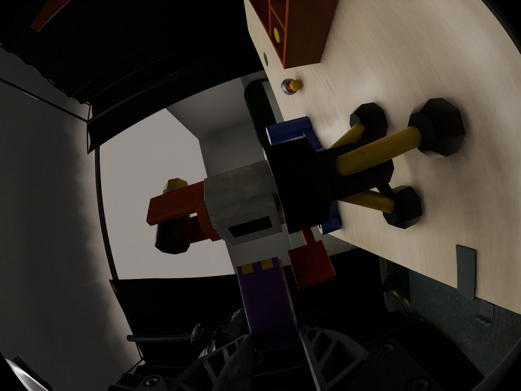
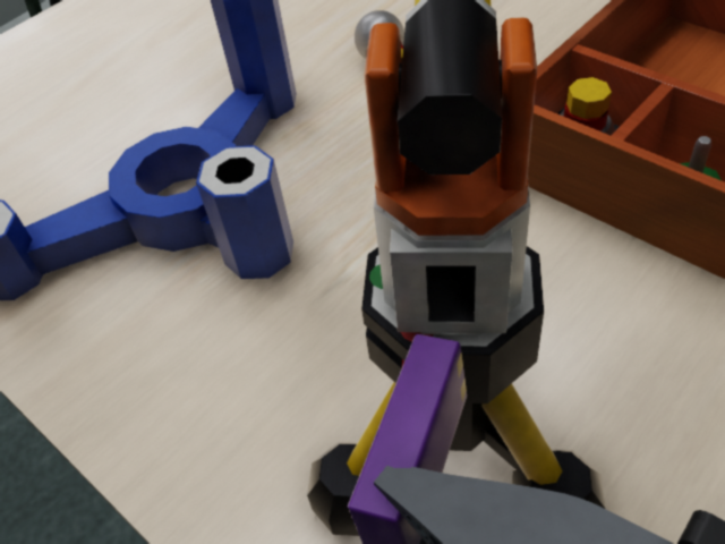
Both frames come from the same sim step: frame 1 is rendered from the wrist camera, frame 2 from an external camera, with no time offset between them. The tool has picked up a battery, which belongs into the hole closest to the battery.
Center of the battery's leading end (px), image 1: (258, 262)
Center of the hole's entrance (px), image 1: (250, 227)
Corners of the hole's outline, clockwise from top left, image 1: (227, 227), (268, 215), (272, 227), (234, 238)
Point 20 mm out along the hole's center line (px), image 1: (256, 257)
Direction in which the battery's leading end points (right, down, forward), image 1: [-0.22, -0.88, 0.43]
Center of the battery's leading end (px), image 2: (442, 364)
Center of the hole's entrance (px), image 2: (451, 295)
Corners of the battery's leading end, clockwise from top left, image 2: (415, 331), (461, 339), (468, 394), (425, 385)
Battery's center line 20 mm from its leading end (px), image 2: (419, 429)
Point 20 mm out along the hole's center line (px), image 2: (450, 355)
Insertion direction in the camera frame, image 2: [0.08, -0.76, 0.64]
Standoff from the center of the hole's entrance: 22.7 mm
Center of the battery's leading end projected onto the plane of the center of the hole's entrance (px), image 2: (443, 295)
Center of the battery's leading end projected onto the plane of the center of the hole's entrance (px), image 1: (251, 229)

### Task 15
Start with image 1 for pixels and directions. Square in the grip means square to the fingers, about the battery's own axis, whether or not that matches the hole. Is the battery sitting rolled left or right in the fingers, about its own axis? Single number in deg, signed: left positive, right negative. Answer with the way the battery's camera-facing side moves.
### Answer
5

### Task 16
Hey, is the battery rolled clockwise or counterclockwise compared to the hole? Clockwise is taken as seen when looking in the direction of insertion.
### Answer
Counterclockwise

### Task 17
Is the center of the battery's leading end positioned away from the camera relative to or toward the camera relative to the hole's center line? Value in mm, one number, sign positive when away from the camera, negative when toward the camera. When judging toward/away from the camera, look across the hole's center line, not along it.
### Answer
1.9

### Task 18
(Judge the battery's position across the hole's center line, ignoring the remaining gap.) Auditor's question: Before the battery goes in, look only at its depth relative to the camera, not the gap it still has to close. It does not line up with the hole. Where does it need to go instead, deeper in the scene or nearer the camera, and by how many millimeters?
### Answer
Nearer the camera, 1.9 mm

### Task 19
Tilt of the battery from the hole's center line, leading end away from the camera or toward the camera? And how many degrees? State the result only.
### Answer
Toward, 15°

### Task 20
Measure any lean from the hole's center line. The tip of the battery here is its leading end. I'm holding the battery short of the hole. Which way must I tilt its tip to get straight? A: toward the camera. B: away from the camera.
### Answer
B

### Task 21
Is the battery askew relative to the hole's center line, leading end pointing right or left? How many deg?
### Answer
Left, 1°

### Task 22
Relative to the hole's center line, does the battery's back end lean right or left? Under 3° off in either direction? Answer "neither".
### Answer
neither
